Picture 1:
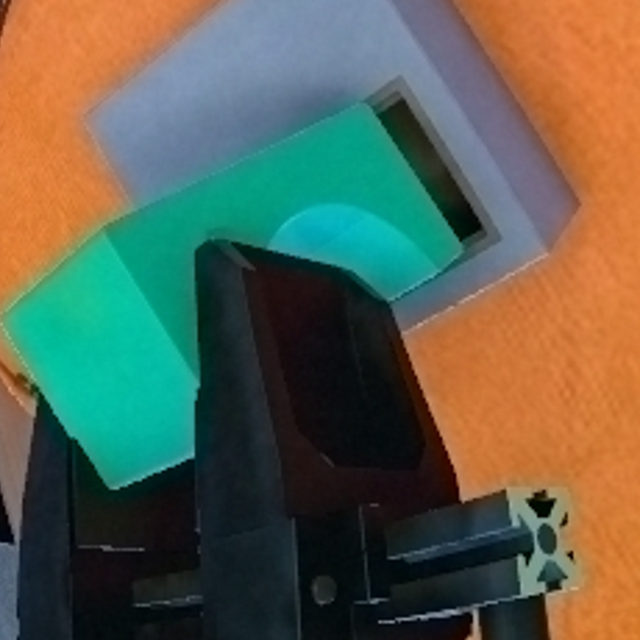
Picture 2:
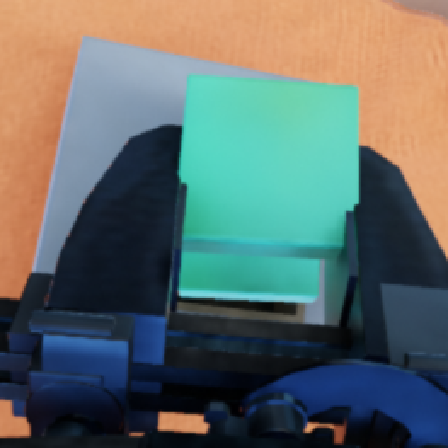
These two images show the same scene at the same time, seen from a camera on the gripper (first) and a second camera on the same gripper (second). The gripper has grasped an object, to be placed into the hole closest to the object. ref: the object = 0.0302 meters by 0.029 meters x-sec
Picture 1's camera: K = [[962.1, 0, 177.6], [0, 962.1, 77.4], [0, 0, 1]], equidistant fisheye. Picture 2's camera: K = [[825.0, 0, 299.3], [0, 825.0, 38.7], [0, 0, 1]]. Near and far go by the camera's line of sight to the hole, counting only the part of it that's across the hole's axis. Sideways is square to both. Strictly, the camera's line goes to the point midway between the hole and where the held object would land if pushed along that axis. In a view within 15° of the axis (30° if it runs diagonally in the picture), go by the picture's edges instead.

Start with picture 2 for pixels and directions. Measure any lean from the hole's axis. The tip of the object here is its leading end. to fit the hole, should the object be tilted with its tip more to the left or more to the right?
left
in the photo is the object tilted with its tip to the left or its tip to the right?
right
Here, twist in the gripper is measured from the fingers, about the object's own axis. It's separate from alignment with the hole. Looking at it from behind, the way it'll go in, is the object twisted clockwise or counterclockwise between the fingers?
counterclockwise
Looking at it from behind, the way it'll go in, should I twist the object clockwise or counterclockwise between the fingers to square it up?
clockwise
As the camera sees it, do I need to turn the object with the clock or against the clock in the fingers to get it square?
with
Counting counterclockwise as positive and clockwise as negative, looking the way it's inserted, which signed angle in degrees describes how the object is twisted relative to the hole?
2°
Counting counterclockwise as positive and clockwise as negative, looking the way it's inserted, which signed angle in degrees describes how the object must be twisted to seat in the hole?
-2°
